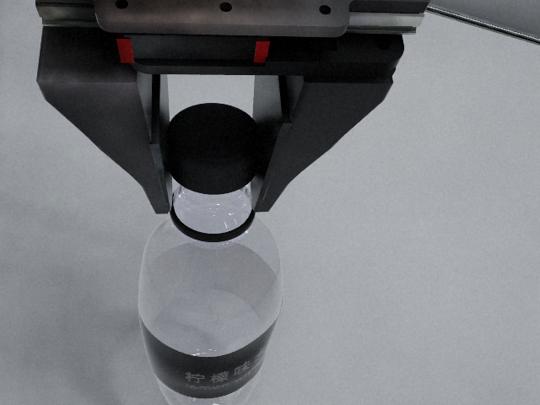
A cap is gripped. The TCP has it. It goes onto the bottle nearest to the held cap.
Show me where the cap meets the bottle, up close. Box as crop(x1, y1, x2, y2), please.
crop(170, 120, 300, 250)
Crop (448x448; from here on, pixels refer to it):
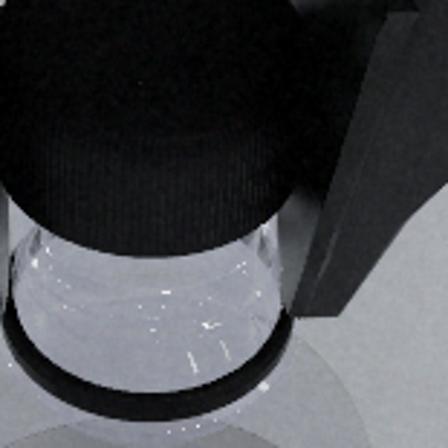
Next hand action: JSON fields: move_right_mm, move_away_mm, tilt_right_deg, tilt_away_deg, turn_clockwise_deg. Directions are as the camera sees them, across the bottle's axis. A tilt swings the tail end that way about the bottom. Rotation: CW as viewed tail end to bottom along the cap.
{"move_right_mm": 0.5, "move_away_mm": -1.8, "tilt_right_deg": 0, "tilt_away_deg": 0, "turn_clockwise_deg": 0}
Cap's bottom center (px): (149, 146)
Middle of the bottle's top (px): (152, 199)
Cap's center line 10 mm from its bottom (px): (151, 68)
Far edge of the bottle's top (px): (154, 113)
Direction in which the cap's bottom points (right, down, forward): [-0.09, 0.67, 0.73]
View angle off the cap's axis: 46 degrees
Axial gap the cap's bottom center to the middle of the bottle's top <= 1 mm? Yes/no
No
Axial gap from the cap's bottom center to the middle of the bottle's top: 5.4 mm
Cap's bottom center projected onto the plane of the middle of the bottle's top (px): (147, 186)
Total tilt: 0 degrees
